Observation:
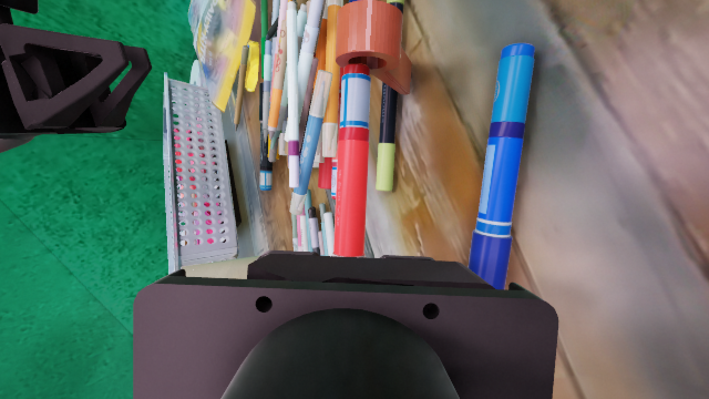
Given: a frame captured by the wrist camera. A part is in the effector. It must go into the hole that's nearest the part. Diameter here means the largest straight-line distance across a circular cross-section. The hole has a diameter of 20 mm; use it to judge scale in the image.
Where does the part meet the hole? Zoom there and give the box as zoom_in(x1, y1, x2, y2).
zoom_in(280, 30, 410, 160)
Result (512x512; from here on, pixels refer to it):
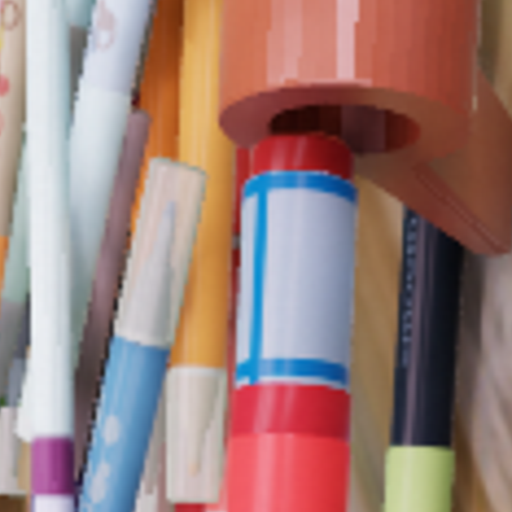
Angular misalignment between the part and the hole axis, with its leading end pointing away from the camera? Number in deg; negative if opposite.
4
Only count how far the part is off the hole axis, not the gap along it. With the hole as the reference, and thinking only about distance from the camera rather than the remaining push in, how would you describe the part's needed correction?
Closer to the camera
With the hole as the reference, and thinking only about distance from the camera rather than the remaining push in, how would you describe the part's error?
Further from the camera than the target
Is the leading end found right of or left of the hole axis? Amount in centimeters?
Left, 0.5 cm
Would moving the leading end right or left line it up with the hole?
Right
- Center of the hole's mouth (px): [344, 130]
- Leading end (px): [302, 148]
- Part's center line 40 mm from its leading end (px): [289, 445]
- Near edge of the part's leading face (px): [302, 127]
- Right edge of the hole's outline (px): [421, 134]
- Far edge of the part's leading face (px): [302, 167]
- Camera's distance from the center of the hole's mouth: 17.4 cm
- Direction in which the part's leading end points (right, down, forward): [0.04, -1.00, -0.04]
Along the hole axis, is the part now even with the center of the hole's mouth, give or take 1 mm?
Yes
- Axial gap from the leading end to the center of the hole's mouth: 0.1 cm
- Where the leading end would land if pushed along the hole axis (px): [303, 142]
